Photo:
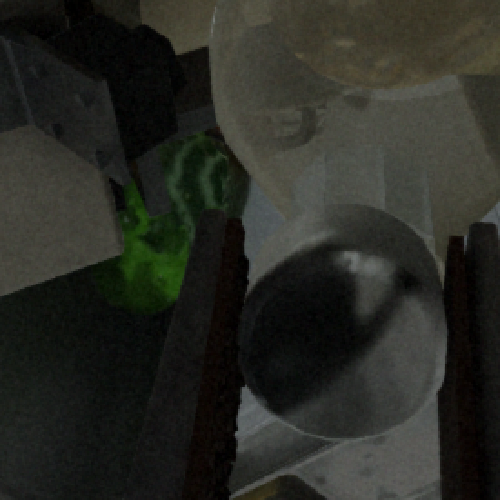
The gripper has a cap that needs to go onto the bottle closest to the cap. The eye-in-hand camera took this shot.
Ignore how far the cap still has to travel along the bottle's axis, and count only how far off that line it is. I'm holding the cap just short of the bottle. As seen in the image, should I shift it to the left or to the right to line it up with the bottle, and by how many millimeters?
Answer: To the right, 3.0 mm

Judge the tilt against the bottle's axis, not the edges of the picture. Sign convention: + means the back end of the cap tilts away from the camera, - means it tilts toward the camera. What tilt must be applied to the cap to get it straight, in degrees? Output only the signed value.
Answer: +22

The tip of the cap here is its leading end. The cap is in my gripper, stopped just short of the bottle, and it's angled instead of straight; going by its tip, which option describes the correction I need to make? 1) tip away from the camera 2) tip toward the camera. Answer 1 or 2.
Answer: 2

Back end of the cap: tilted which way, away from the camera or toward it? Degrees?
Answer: Toward the camera, 22°

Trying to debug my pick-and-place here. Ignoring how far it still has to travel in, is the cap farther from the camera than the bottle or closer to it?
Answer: Closer

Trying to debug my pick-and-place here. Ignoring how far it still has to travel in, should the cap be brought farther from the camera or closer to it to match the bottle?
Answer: Farther
